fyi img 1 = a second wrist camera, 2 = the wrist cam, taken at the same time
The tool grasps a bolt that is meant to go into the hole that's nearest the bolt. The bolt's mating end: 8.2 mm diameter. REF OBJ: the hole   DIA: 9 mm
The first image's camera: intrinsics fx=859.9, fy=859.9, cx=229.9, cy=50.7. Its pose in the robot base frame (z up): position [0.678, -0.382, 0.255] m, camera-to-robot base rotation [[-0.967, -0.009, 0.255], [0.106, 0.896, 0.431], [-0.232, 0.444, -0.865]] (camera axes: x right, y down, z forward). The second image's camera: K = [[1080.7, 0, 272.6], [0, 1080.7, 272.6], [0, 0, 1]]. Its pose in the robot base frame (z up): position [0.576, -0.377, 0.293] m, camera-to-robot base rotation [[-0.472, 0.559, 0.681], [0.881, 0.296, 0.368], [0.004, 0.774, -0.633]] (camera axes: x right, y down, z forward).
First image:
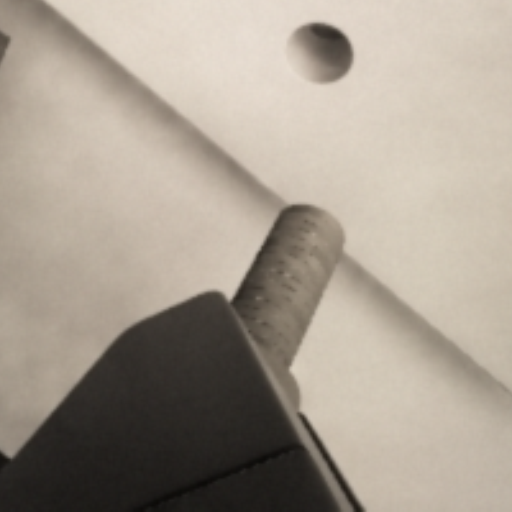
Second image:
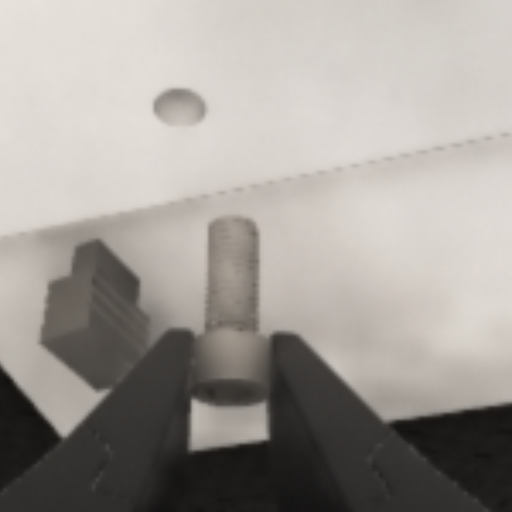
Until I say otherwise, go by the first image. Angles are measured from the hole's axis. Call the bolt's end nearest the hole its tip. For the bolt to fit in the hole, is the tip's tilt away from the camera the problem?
No
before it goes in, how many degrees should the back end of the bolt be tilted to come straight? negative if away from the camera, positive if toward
+9°
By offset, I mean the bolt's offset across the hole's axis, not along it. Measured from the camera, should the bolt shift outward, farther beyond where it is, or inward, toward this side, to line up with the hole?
Inward
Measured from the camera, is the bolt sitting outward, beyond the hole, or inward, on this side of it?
Outward
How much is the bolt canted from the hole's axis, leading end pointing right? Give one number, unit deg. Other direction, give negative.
9
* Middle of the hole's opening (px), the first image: (318, 54)
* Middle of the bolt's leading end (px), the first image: (311, 231)
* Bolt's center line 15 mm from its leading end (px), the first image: (260, 332)
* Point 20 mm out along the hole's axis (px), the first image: (293, 132)
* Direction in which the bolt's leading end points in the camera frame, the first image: [0.41, -0.52, 0.75]
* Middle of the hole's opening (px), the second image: (180, 109)
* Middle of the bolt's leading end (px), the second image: (233, 227)
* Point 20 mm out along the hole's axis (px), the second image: (173, 193)
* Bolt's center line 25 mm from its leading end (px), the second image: (230, 373)
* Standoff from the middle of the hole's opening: 25.2 mm
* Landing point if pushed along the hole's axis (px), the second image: (236, 120)
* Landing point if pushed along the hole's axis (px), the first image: (338, 117)
